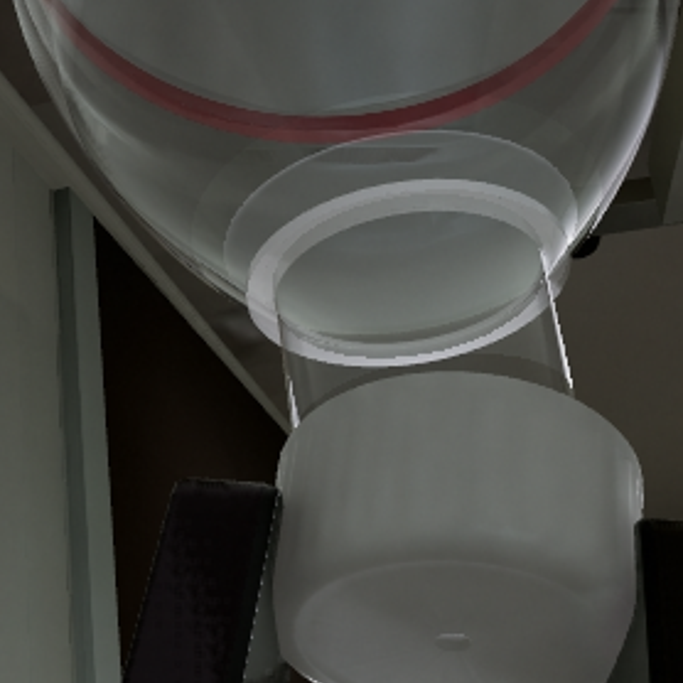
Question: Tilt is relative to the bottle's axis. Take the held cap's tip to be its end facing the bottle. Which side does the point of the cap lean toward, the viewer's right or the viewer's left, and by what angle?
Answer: The viewer's right, 11°
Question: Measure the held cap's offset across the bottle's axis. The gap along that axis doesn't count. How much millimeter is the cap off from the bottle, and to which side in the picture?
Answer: 1.1 mm to the right
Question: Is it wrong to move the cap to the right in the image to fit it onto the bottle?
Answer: Yes
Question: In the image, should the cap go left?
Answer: Yes
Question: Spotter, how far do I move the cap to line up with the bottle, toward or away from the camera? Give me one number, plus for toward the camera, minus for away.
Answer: -6.9 mm
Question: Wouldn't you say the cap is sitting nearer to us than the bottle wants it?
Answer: Yes
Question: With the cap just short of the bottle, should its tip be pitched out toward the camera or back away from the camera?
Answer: Out toward the camera
